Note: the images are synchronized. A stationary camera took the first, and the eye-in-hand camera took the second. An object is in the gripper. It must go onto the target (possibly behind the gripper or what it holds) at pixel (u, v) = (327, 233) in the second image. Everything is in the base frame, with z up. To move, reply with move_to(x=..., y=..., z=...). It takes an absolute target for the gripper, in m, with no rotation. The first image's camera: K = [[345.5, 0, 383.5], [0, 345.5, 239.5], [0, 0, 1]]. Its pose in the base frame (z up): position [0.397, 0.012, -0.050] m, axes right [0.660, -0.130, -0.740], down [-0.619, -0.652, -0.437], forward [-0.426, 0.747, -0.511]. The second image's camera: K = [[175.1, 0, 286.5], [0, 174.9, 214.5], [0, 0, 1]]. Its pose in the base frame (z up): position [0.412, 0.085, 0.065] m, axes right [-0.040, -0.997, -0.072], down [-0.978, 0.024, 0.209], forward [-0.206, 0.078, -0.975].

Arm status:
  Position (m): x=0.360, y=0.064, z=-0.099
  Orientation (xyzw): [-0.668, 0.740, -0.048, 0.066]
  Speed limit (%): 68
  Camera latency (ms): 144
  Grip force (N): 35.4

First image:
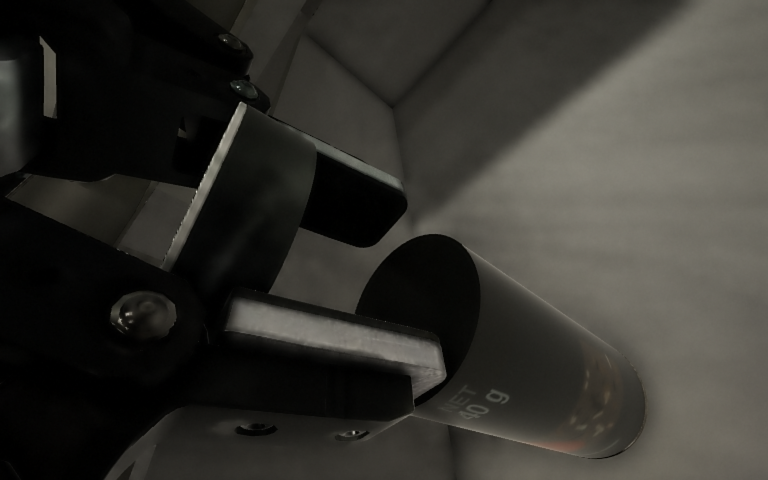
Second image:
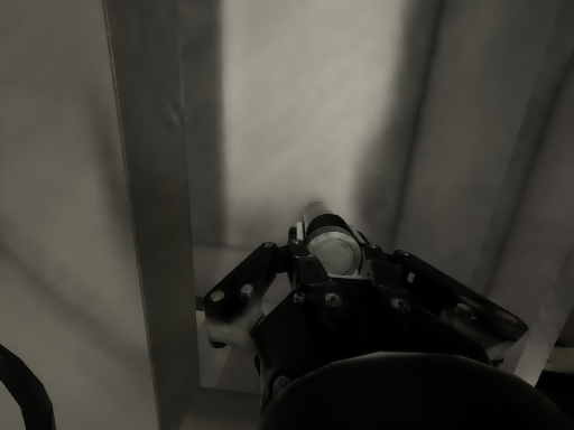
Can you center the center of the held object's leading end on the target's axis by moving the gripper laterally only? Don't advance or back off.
move_to(x=0.362, y=0.060, z=-0.099)
